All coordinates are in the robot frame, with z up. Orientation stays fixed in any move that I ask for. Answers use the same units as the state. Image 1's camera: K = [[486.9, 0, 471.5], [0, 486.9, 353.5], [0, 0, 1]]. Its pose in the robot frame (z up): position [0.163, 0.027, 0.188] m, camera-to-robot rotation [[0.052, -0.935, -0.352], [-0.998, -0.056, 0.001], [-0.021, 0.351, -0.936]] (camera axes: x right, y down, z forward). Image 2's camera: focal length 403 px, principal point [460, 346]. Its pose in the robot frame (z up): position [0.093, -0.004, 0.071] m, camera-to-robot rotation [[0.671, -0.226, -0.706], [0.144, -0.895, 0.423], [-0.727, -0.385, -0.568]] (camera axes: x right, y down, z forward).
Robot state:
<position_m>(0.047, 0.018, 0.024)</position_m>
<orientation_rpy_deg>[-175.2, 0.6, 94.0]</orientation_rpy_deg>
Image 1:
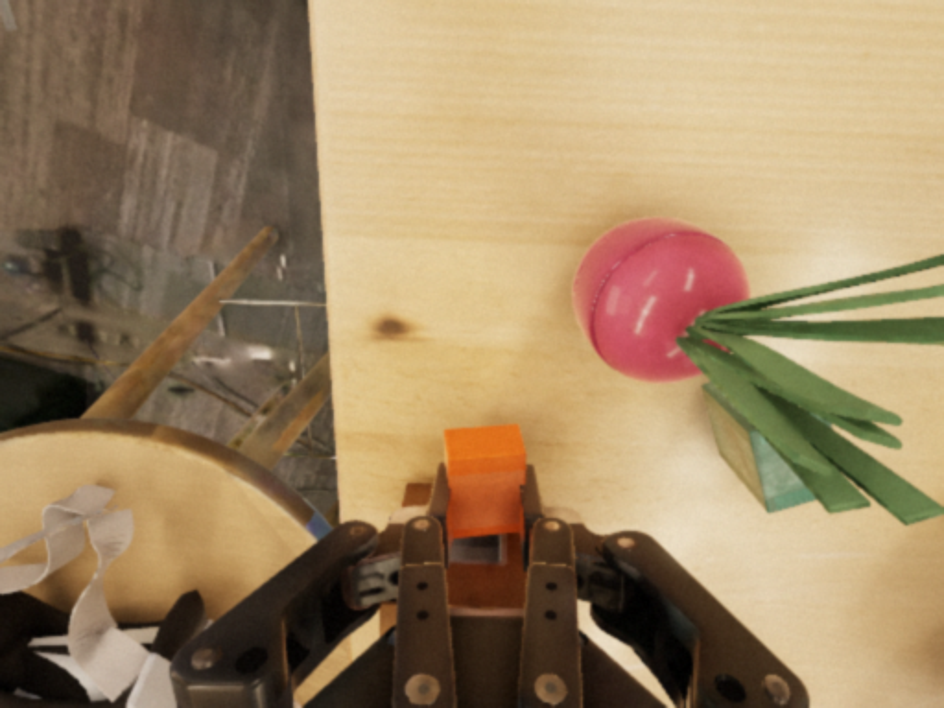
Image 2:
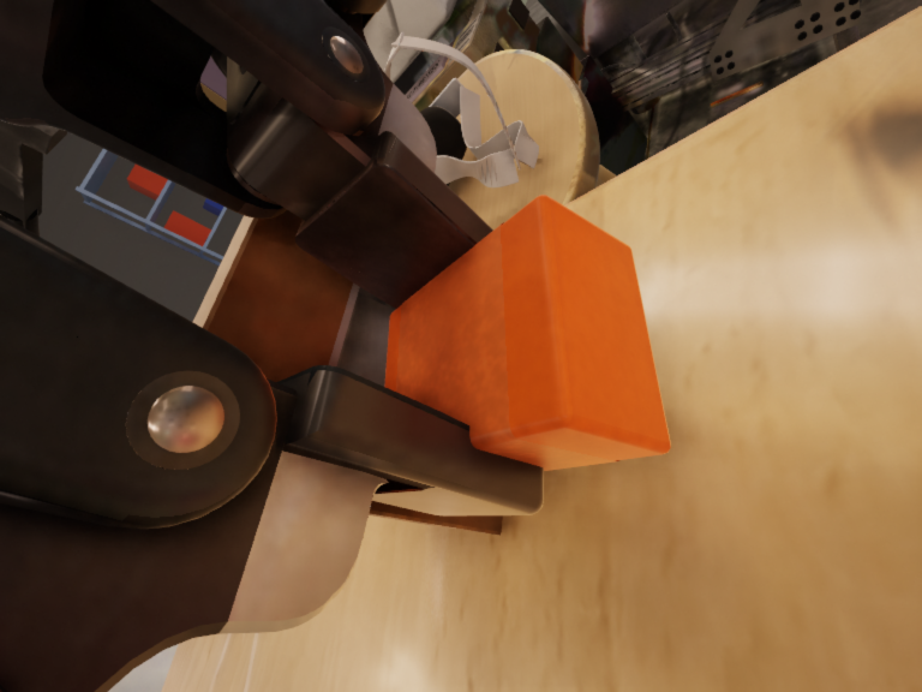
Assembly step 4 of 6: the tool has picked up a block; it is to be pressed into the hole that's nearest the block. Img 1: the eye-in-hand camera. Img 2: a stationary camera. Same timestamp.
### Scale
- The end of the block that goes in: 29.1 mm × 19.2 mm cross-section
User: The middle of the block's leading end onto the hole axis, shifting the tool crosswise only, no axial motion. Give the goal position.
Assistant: (0.047, 0.027, 0.028)

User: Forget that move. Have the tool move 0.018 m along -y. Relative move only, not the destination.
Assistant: (0.000, -0.018, 0.000)

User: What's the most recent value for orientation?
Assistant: [-175.2, 0.6, 94.0]
